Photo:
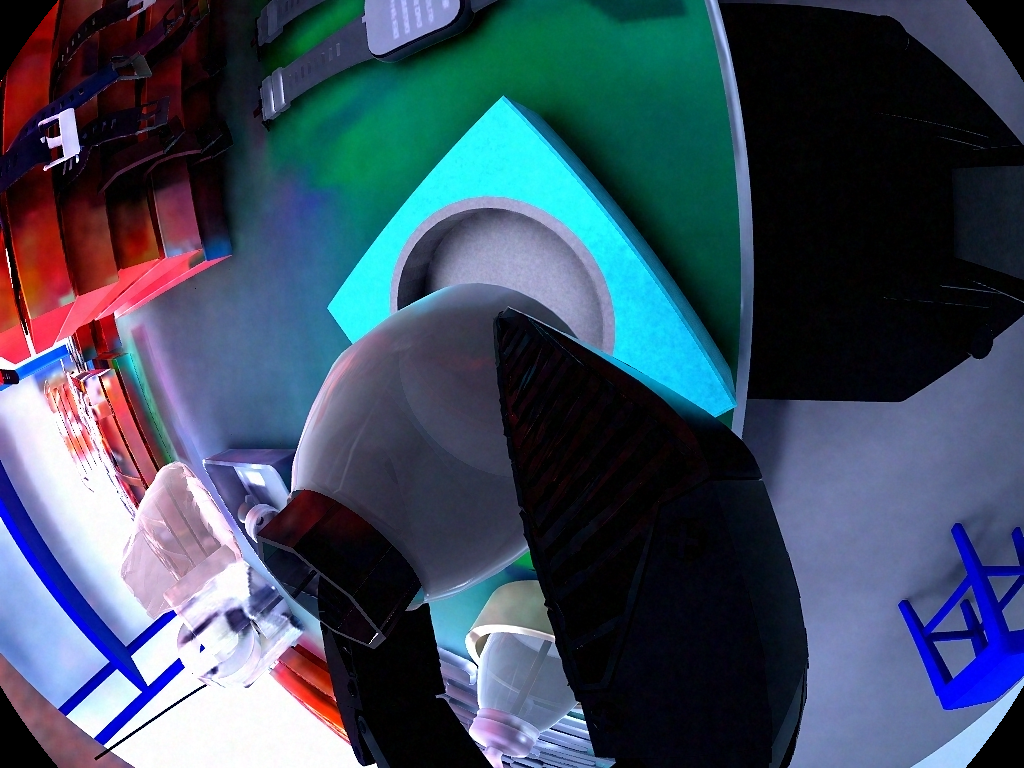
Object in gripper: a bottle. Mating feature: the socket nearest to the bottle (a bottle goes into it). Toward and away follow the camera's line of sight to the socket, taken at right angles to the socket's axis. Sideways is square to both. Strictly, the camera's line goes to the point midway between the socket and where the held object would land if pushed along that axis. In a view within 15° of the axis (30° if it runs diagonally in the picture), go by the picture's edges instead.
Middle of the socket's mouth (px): (488,324)
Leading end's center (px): (491,389)
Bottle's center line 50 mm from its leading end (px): (400,496)
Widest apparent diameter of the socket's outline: 227 px
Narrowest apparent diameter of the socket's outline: 197 px
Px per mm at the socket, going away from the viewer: 2.9
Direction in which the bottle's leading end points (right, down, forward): [0.35, -0.45, 0.82]
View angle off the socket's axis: 32 degrees
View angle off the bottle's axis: 37 degrees
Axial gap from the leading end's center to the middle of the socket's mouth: 4.8 mm
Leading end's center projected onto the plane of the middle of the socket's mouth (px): (498,383)
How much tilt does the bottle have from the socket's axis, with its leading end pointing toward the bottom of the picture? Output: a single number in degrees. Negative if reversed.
-4
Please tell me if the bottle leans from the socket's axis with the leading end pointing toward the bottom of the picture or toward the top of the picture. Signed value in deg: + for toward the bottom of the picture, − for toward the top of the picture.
-4
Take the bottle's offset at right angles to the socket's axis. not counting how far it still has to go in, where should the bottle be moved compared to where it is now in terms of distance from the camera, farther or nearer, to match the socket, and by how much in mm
nearer, 10.2 mm
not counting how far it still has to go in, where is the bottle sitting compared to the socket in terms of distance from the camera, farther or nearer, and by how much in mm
farther, 10.2 mm
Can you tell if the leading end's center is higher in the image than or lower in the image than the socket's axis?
Lower
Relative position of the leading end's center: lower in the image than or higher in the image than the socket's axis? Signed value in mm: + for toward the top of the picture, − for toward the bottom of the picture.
-15.9
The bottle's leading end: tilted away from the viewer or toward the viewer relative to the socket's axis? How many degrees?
0 degrees
